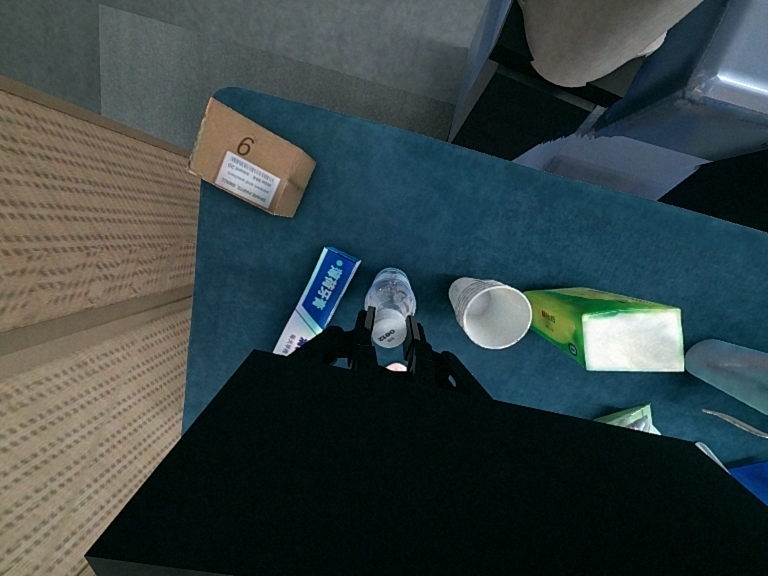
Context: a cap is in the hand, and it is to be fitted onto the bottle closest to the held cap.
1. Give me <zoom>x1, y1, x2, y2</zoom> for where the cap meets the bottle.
<zoom>340, 280, 440, 380</zoom>
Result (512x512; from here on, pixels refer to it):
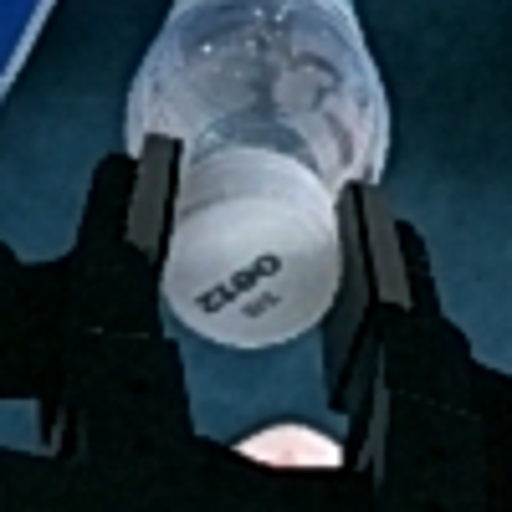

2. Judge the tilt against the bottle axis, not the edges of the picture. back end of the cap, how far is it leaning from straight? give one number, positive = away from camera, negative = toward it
+11°

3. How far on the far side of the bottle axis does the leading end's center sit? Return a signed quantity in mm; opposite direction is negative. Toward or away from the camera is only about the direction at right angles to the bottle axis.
0

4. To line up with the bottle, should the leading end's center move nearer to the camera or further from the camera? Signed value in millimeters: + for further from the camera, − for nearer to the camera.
0

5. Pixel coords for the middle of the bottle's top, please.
(251, 202)

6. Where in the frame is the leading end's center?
(248, 221)

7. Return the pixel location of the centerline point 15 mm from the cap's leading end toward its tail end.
(248, 271)

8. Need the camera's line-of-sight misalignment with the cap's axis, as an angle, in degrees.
33 degrees

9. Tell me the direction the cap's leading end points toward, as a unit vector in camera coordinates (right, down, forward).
[0.02, -0.41, 0.91]

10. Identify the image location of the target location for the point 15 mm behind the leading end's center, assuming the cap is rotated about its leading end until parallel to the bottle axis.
(246, 256)

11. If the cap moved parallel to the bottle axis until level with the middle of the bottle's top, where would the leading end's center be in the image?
(249, 203)

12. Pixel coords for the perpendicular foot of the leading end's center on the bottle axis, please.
(250, 220)
